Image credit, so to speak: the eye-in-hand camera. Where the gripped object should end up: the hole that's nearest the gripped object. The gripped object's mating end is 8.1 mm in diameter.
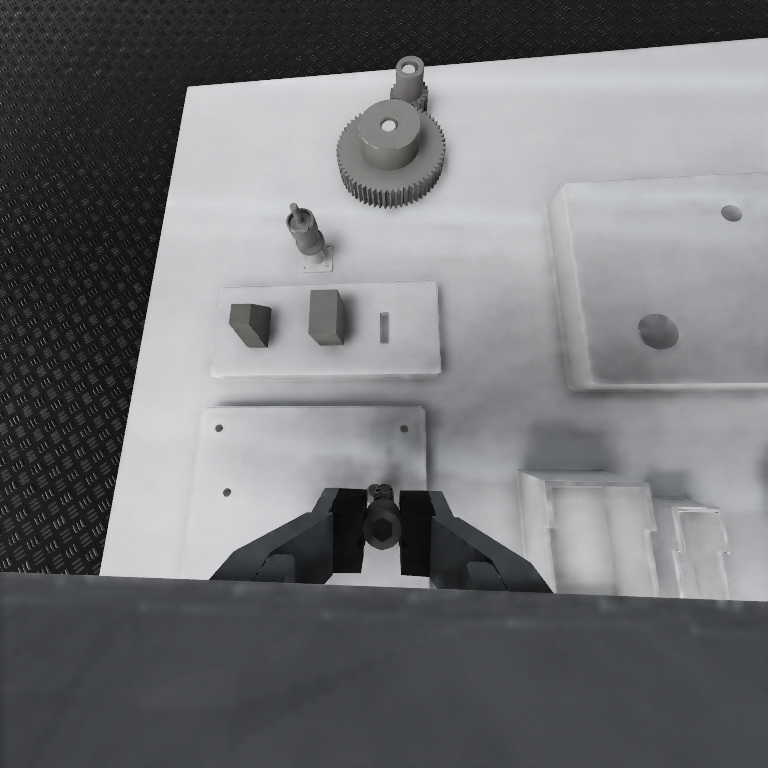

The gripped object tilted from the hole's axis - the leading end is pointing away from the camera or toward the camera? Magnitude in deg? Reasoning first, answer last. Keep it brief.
Leading end at (384, 492)
20 mm back along its center line: (383, 516)
If it were straight, that would be at (380, 508)
The difference has a component of 6.4 px away from the camera
At about 3.02 px/mm, that's 6.4 / 3.02 = 2.1 mm
Its tail end leans asin(2.1 / 20) = 6° that way, so its leading end points toward the camera
Answer: Toward, 6°
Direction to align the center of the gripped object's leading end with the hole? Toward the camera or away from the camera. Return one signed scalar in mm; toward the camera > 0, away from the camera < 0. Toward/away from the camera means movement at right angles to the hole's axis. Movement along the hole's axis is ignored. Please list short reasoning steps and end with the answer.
Leading end at (384, 492), hole at (375, 494)
Gap along the axis ≈ 2.9 mm
Pushed straight in, it lands at (384, 490)
Its miss has a component of 6.2 px toward the camera
Scale that way ≈ 2.35 px/mm
Offset = 6.2 / 2.35 = 2.6 mm
Answer: -2.6
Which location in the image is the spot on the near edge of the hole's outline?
(378, 484)
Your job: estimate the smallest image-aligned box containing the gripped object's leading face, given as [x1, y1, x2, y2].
[374, 482, 393, 502]
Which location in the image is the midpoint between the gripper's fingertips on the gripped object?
(383, 506)
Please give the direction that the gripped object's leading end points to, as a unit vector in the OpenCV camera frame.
[0.02, 0.05, 1.00]
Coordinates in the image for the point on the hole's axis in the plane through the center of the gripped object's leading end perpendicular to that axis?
(375, 496)
